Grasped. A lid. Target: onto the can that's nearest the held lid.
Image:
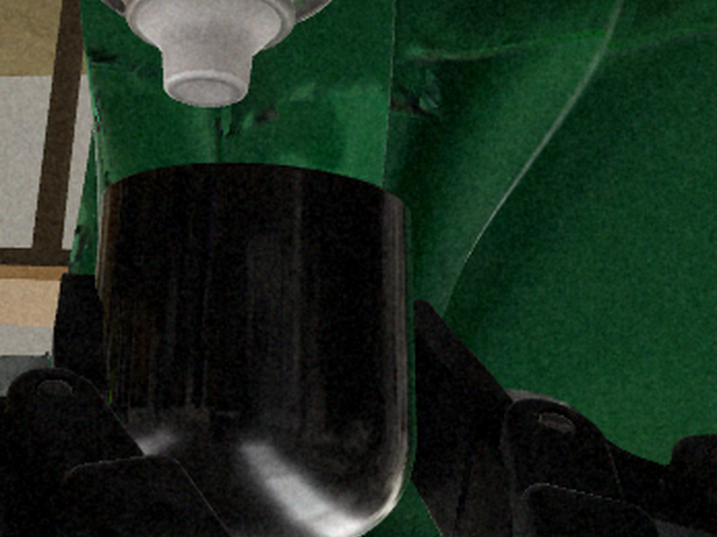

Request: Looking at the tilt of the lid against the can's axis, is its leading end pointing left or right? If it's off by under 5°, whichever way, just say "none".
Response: none

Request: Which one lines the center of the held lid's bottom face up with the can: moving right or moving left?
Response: left

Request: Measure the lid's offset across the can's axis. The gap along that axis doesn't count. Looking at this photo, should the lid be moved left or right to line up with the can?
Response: It should be moved left.

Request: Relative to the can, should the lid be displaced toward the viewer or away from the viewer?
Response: Toward the viewer

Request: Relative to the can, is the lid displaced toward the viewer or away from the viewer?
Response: Away from the viewer

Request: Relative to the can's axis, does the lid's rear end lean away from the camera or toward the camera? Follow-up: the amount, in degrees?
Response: 0°

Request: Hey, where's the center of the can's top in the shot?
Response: [205, 92]

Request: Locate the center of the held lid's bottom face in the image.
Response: [251, 211]

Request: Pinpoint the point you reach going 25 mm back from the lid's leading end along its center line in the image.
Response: [247, 357]

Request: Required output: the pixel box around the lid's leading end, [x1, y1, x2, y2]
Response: [101, 161, 410, 249]

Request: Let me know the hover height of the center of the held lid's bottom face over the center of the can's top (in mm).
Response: 21.5 mm

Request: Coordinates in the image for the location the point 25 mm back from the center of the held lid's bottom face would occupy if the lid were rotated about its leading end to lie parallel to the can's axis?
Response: [247, 357]

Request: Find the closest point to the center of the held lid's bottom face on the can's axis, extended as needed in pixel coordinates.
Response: [199, 204]

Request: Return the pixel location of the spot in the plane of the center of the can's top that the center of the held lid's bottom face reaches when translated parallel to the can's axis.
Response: [254, 99]

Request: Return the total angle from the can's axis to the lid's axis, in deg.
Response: 0°
